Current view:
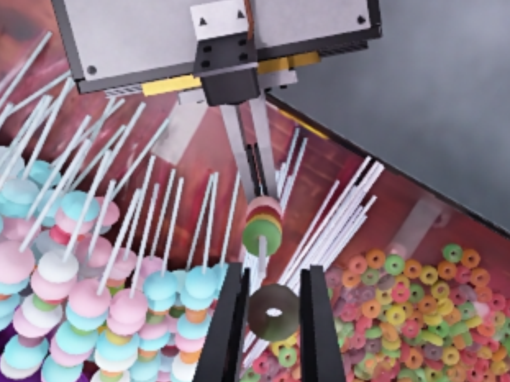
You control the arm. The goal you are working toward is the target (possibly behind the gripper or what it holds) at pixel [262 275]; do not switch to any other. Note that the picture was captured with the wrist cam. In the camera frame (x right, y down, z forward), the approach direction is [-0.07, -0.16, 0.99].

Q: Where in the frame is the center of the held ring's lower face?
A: (274, 304)
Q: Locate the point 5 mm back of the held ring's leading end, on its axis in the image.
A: (274, 314)
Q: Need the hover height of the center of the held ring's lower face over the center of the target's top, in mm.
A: 22.6 mm
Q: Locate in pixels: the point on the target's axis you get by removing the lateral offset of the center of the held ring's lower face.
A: (261, 312)
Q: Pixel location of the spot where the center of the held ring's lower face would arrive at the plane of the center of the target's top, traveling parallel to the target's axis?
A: (272, 269)
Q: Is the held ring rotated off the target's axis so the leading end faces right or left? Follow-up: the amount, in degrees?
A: Right, 3 degrees
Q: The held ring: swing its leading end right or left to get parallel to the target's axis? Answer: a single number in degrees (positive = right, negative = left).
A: -3
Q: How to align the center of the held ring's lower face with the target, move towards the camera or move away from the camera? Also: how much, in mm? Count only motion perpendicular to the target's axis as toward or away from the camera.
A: Away, 2.6 mm
